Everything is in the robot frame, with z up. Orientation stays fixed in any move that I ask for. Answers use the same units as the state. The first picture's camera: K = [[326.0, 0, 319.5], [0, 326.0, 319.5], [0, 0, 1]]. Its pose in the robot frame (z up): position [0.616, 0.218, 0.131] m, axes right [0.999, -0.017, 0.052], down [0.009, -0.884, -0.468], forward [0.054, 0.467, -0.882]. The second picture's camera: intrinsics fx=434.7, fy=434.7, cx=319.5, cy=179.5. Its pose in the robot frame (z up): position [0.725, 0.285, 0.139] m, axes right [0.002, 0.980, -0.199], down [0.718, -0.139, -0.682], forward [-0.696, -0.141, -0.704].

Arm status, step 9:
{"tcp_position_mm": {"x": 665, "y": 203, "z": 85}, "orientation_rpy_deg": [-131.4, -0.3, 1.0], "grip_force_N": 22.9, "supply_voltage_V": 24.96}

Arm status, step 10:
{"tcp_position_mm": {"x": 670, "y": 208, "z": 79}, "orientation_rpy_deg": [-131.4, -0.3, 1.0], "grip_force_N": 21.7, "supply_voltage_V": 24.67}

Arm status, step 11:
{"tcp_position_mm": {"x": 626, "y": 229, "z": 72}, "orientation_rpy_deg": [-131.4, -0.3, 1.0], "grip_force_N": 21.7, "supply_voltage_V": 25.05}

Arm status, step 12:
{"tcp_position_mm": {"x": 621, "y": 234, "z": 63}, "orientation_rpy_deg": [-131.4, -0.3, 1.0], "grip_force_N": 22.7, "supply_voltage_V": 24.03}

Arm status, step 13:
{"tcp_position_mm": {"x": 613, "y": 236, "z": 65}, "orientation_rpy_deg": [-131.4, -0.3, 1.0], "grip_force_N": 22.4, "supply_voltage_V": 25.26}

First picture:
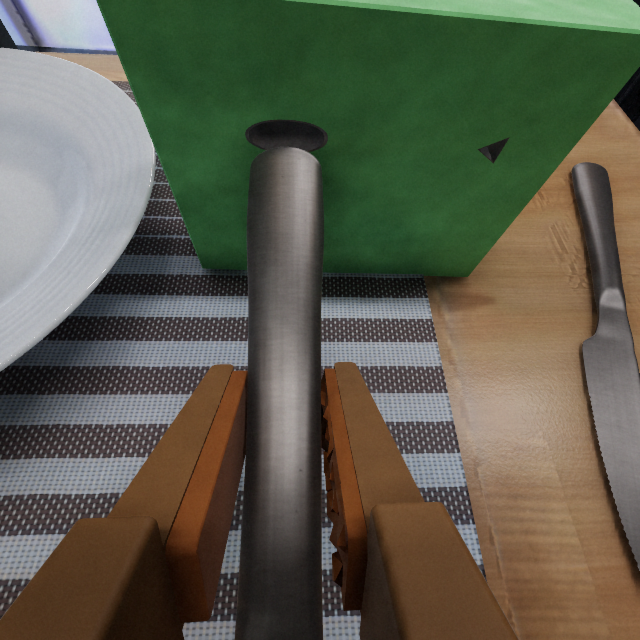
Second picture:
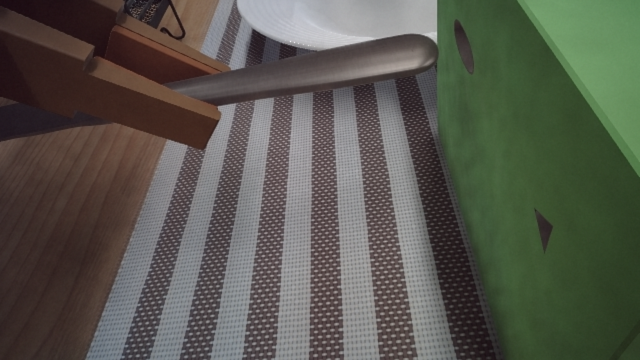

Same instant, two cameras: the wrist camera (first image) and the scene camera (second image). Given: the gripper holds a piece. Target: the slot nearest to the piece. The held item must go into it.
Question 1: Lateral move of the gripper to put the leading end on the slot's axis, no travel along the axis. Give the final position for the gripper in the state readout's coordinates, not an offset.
{"x": 613, "y": 236, "z": 64}
